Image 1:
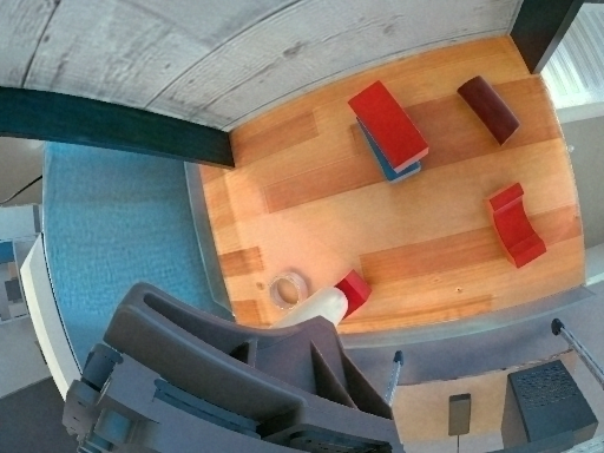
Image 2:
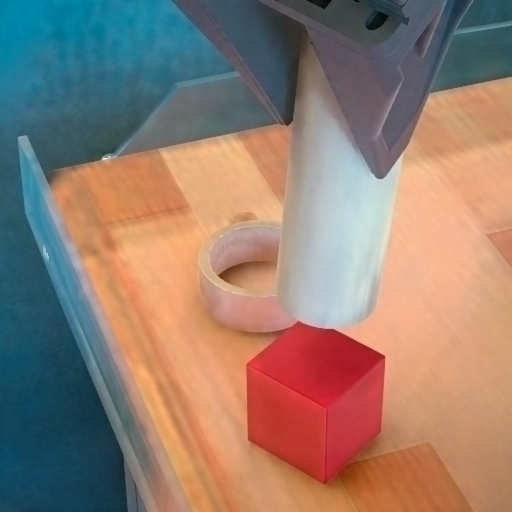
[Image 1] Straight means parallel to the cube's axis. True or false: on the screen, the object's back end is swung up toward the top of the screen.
True

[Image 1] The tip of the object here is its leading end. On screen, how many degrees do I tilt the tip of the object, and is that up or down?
4°, up

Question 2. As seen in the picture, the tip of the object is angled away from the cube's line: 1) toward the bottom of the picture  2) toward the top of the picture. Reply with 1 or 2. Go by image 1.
1

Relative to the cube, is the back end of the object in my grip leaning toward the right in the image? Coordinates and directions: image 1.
Yes

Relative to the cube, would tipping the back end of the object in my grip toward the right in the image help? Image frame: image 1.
No

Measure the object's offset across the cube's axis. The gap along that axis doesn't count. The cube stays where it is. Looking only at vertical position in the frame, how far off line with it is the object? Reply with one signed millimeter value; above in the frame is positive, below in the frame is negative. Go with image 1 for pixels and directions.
+3.0 mm

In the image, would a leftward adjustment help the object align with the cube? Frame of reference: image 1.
No

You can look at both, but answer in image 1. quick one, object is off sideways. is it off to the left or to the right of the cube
to the left

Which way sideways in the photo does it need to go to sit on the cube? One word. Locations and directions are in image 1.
right
